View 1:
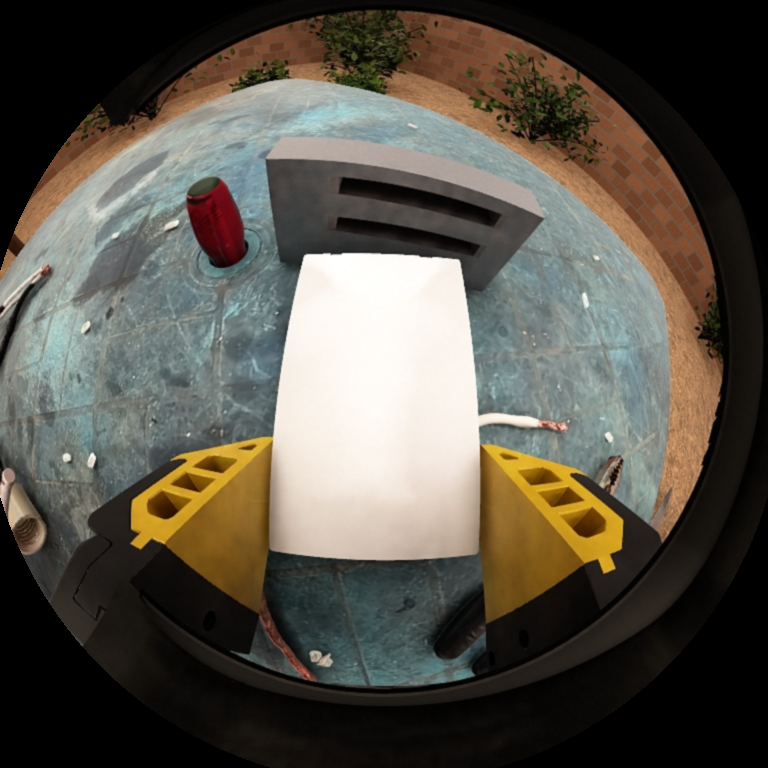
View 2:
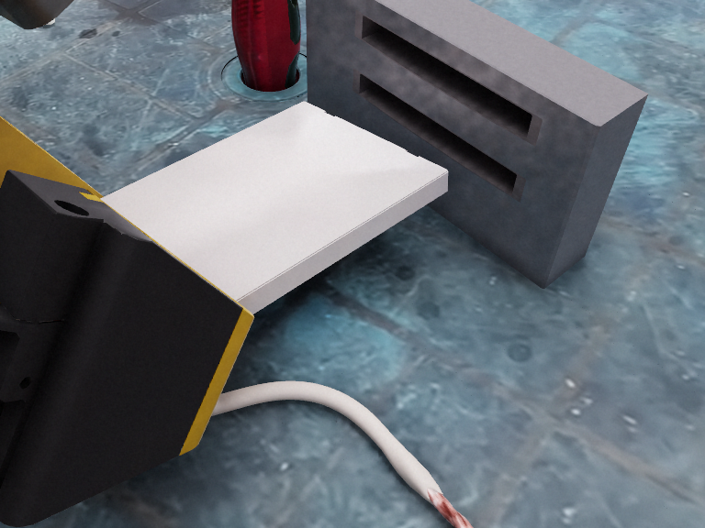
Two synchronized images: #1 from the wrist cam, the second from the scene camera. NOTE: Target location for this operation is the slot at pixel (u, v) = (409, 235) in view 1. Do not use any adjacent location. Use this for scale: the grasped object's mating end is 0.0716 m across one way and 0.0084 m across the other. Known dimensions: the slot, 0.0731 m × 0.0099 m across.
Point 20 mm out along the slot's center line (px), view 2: [389, 156]
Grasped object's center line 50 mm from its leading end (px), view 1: [378, 356]
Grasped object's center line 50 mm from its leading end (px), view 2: [257, 204]

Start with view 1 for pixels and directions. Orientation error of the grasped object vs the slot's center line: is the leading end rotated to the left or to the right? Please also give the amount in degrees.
Left, 1°

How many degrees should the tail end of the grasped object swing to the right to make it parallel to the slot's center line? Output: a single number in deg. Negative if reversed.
-1

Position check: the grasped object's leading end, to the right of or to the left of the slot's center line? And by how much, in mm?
Left, 13.1 mm

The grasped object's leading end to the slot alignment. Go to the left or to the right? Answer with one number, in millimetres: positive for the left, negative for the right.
-13.1
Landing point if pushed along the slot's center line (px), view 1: [383, 235]
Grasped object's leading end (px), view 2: [372, 141]

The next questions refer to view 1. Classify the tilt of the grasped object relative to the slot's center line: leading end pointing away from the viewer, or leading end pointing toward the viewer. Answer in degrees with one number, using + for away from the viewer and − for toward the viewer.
1

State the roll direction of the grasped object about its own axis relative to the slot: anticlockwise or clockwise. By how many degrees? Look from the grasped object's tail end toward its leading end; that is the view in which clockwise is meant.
Anticlockwise, 10°

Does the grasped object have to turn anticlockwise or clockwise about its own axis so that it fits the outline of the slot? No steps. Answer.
Clockwise
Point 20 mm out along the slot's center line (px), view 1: [410, 264]
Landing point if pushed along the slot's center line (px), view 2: [404, 123]
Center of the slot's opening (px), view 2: [431, 132]
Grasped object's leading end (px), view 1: [381, 258]

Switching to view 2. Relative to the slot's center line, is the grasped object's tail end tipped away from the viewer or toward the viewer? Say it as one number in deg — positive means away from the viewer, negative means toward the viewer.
-2

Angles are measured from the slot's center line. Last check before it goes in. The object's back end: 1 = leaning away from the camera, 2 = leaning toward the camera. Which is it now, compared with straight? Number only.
2
